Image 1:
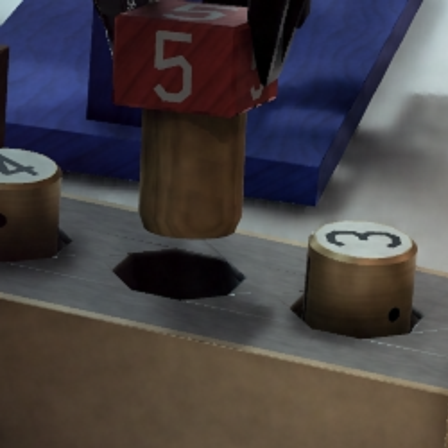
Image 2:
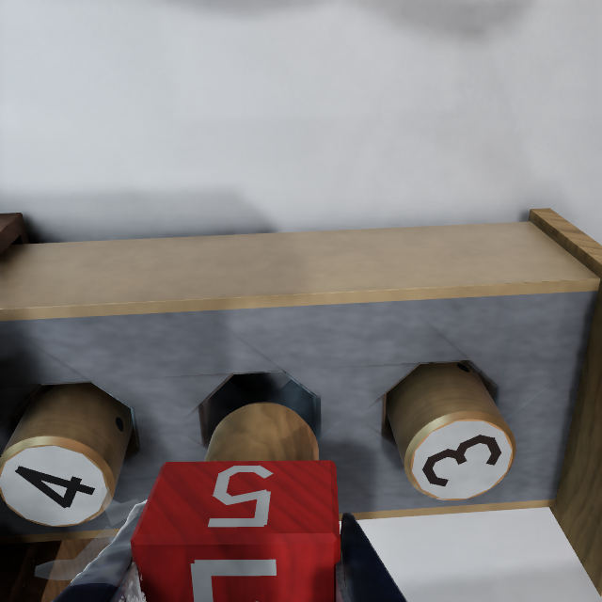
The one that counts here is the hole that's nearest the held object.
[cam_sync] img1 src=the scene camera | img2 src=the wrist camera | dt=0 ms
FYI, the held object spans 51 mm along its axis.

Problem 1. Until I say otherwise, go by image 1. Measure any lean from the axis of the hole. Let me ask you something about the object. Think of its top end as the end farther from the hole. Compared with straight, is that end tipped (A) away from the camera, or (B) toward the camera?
A
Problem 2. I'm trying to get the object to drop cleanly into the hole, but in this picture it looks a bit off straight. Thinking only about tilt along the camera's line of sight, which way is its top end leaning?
Away from the camera
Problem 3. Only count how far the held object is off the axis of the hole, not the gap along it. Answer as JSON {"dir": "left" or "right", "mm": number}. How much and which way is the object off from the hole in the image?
{"dir": "right", "mm": 1.7}
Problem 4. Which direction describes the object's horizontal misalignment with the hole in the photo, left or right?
Right
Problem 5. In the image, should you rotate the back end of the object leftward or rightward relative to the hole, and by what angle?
Rightward, 2°
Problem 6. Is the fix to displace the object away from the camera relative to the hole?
No
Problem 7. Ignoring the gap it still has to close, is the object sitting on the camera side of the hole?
No
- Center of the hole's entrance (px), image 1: [179, 274]
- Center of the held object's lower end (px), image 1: [189, 229]
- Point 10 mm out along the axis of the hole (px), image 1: [181, 234]
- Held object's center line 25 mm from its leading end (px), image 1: [194, 123]
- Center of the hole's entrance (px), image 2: [260, 423]
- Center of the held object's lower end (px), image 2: [265, 443]
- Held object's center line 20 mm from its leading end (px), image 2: [257, 497]
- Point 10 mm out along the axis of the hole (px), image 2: [261, 449]
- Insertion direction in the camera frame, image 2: [-0.07, -0.44, 0.90]
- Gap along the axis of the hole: 10.6 mm
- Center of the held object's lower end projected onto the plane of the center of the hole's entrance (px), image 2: [264, 415]
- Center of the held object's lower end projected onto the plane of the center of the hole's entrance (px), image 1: [186, 271]
